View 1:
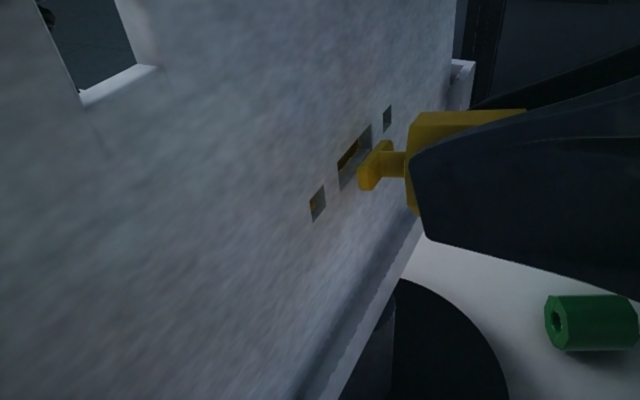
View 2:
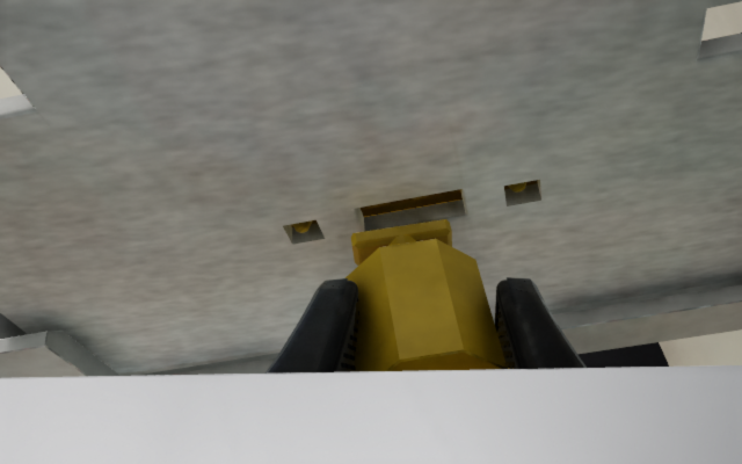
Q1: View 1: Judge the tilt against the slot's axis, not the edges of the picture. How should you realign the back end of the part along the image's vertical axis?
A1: Tilt it down
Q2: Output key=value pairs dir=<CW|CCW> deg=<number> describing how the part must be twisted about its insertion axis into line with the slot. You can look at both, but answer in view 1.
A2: dir=CCW deg=8.1
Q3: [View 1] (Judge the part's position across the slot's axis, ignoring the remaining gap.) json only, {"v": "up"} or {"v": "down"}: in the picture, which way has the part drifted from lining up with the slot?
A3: {"v": "down"}
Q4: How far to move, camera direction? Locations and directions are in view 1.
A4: 2 mm away from the camera.
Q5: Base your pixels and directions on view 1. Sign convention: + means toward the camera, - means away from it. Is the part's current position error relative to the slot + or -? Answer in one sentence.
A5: The error is +.
